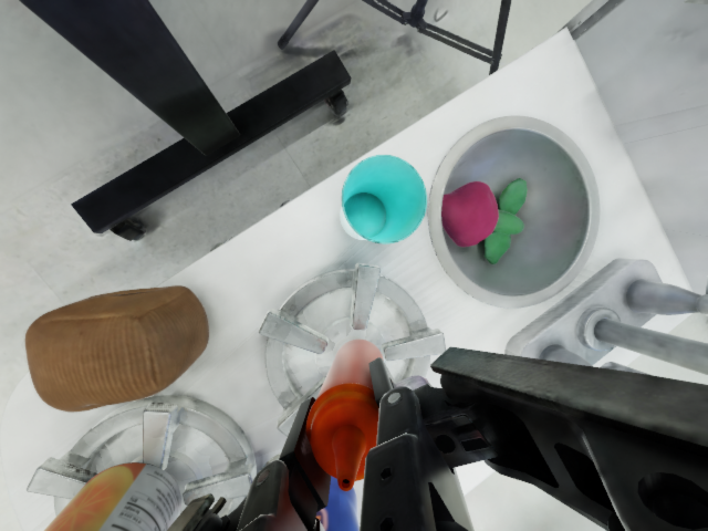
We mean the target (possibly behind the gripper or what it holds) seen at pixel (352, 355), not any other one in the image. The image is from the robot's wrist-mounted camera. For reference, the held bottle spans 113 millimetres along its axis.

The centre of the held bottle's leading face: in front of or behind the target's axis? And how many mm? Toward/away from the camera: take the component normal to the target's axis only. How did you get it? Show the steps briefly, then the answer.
Leading end at [359, 364], target at [352, 355]
Gap along the axis ≈ 15.1 mm
Pushed straight on, it lands at [355, 355]
Its miss has a component of 1.5 px away from the viewer
Scale that way ≈ 1.25 px/mm
Offset = 1.5 / 1.25 = 1.2 mm
=> Behind, 1.2 mm
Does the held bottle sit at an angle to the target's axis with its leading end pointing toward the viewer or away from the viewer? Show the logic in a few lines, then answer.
Leading end at [359, 364]
50 mm back along its center line: [355, 393]
If it were straight, that would be at [374, 405]
The difference has a component of 17.2 px toward the viewer
At about 1.81 px/mm, that's 17.2 / 1.81 = 9.5 mm
Its tail end leans asin(9.5 / 50) = 11° that way, so its leading end points away from the viewer
=> Away
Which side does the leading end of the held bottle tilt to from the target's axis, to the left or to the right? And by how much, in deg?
Right, 8 degrees
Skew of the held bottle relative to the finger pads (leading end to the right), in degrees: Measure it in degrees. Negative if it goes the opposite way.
0
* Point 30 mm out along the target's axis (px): [358, 373]
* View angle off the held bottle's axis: 17 degrees
